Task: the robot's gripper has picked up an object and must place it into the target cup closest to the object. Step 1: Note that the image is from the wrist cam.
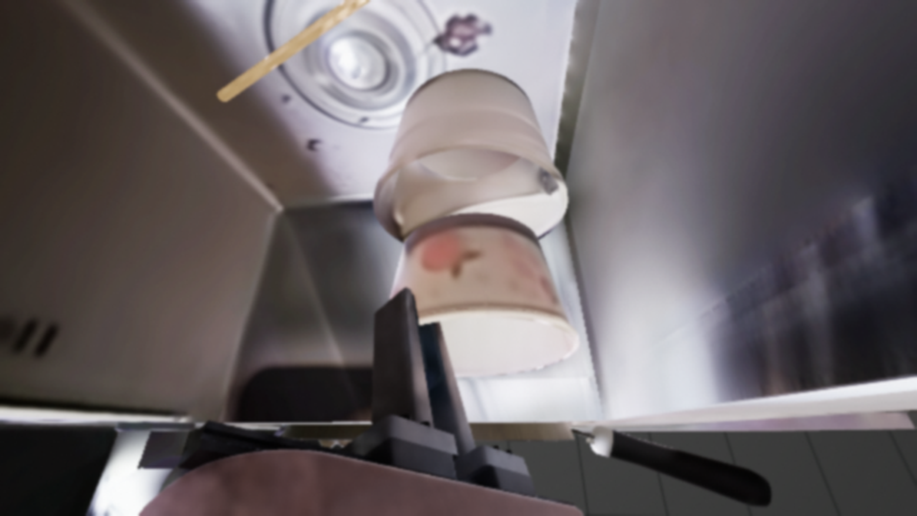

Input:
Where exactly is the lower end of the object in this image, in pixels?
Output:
(471, 255)
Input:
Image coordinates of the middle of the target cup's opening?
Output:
(469, 214)
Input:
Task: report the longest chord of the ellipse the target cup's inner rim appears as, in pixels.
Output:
184 px
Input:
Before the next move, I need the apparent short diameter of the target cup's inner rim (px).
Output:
106 px
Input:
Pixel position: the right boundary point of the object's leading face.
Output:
(539, 253)
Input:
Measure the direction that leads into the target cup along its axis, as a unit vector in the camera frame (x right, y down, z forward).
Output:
[0.00, -0.89, 0.45]
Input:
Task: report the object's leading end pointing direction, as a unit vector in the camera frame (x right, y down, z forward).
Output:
[-0.02, -0.85, 0.53]
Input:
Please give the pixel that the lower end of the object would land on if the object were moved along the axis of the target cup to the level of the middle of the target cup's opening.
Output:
(470, 220)
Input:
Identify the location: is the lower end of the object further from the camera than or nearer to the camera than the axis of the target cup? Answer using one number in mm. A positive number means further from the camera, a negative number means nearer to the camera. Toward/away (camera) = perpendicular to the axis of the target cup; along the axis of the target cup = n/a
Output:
+7.9
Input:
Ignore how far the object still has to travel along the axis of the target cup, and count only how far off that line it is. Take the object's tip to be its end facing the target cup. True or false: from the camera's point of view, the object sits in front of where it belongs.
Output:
False
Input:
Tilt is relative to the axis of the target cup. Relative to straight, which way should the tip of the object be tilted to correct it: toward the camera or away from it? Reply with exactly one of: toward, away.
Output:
toward
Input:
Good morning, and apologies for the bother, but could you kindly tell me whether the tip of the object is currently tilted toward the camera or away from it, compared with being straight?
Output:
Away
